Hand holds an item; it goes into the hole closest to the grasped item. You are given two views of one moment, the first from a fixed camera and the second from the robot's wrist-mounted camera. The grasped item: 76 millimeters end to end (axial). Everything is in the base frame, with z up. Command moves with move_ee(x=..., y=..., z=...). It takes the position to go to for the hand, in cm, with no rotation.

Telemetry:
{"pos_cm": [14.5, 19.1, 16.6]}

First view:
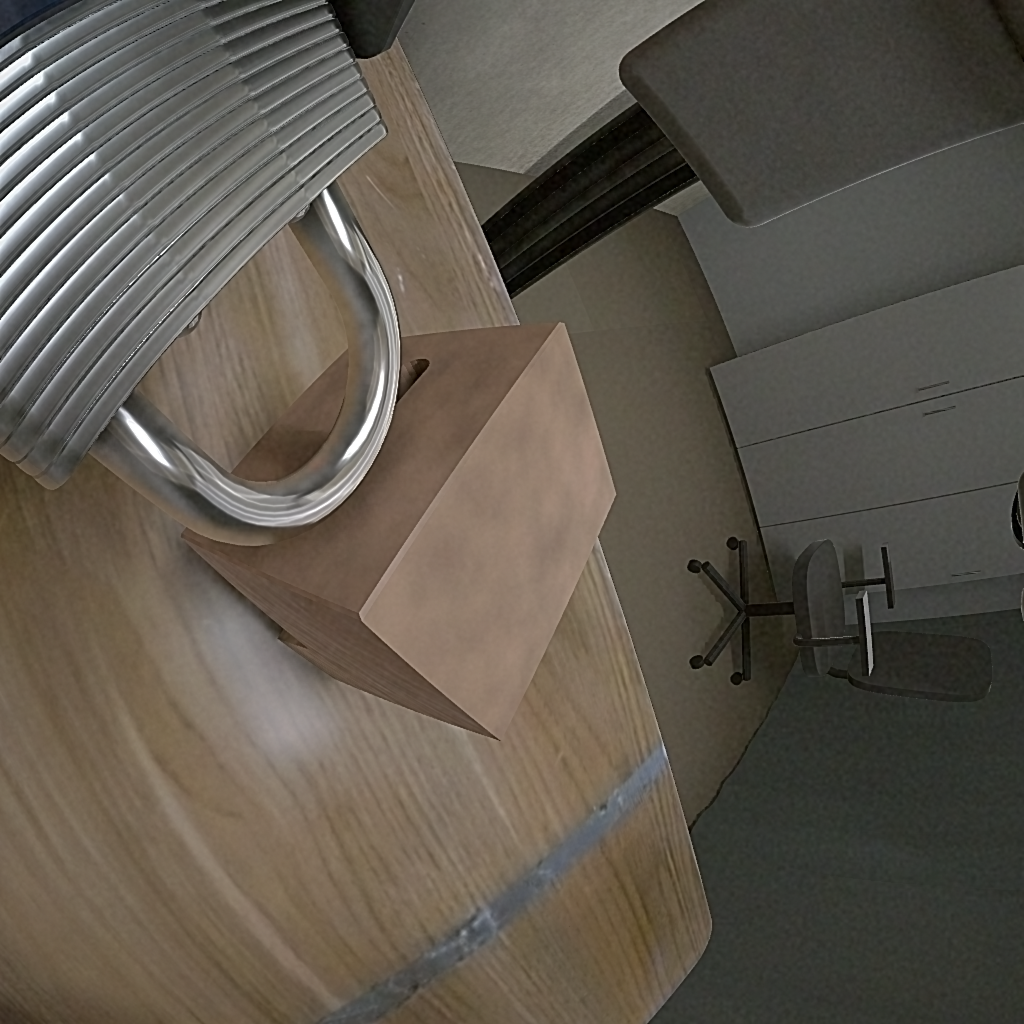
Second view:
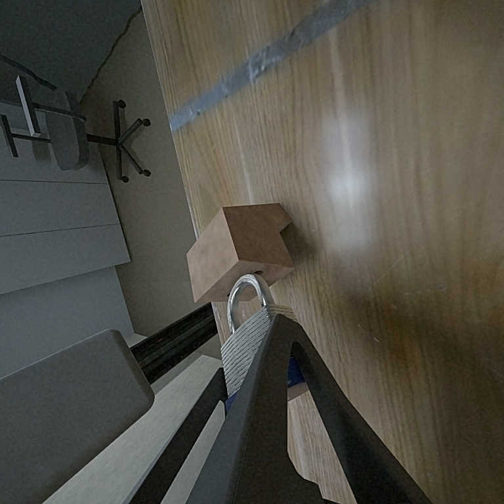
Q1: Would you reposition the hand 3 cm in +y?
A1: move_ee(x=14.5, y=22.1, z=16.6)
